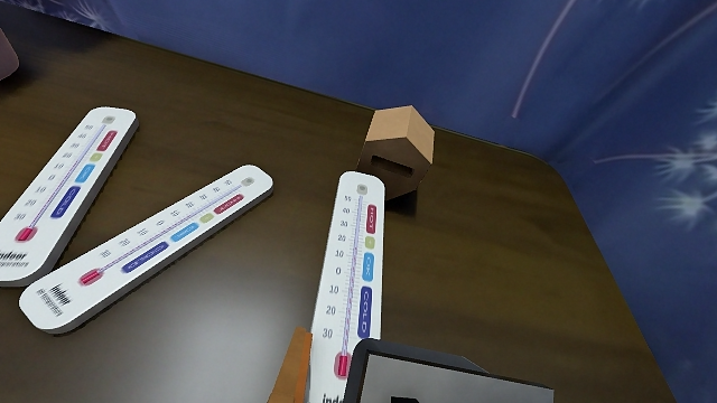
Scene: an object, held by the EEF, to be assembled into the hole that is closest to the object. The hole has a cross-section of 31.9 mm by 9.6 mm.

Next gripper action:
Swing the object's tail end 7 degrees to the left, pivoting on its leading end. Move the object 18 mm to the right and 3 mm toward the viewer. Then push it straight in.
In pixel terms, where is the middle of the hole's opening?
[392, 166]
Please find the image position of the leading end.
[362, 177]
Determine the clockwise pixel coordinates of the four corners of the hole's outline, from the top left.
[372, 154], [415, 169], [410, 178], [369, 164]
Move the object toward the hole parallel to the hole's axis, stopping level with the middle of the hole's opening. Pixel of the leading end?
[366, 163]
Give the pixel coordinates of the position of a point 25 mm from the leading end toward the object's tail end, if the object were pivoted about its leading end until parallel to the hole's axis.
[354, 203]
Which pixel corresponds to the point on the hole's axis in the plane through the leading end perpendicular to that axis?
[389, 181]
